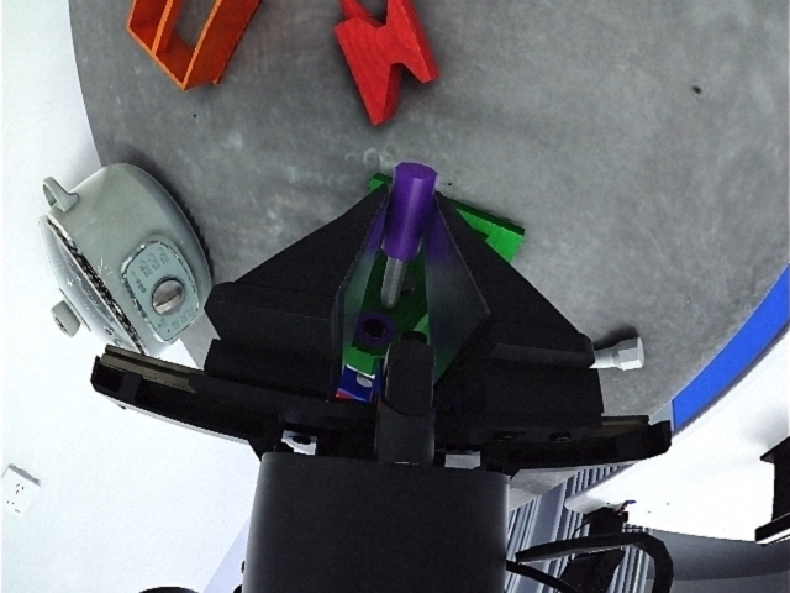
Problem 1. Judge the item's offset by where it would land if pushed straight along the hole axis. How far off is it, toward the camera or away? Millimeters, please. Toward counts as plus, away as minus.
-13.6 mm
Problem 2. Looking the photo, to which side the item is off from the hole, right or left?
Right
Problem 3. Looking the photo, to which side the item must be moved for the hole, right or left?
Left
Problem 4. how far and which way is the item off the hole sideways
3.8 mm right
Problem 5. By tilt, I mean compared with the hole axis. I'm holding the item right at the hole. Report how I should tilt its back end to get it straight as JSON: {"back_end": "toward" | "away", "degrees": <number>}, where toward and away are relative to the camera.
{"back_end": "toward", "degrees": 5}
